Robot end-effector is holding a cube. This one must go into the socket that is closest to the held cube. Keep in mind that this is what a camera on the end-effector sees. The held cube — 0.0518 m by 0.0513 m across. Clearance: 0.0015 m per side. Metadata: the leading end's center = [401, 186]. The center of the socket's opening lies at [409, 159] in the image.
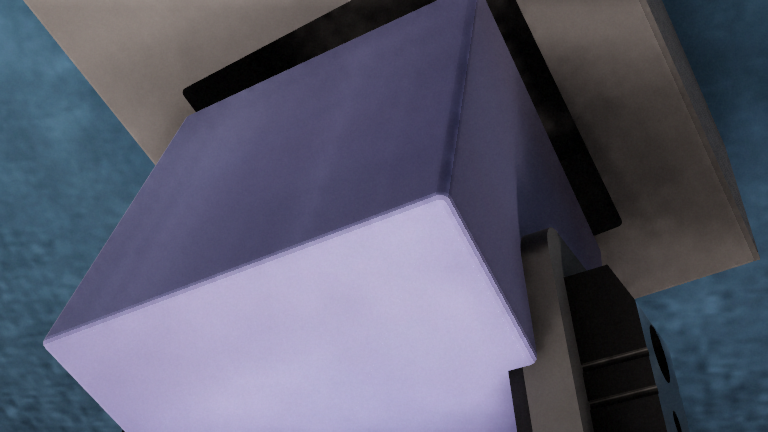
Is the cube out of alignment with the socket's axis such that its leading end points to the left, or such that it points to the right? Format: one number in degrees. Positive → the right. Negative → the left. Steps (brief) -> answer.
Leading end at [401, 186]
30 mm back along its center line: [373, 310]
If it were straight, that would be at [372, 308]
The difference has a component of 2.1 px to the right
At about 7.45 px/mm, that's 2.1 / 7.45 = 0.3 mm
Its rear end leans asin(0.3 / 30) = 1° that way, so its leading end points to the left
Answer: -1
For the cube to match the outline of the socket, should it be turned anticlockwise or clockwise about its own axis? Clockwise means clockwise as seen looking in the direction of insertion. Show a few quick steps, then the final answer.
Across its leading end, its midline runs from [271, 235] to [550, 130]
Matched to the socket, that would run from [274, 239] to [548, 125]
So it's rolled about 2° clockwise
Answer: Anticlockwise
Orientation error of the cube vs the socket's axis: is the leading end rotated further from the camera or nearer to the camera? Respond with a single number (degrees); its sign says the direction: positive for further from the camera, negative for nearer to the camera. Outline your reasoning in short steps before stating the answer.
If it were straight, the cube would be seen about 34° from end-on
It's seen about 35° from end-on
Its rear end leans 35 - 34 = 1° further from the camera, so its leading end points nearer to the camera
Answer: -1
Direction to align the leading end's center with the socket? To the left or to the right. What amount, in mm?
Right, 0.2 mm
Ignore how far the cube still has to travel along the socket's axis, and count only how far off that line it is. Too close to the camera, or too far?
Too far.
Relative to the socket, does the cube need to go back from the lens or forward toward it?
Forward toward the lens, 3.5 mm.
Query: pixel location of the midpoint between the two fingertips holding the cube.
[369, 355]
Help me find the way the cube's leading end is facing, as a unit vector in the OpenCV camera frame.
[0.14, -0.58, 0.80]
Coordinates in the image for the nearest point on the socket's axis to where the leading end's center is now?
[406, 168]
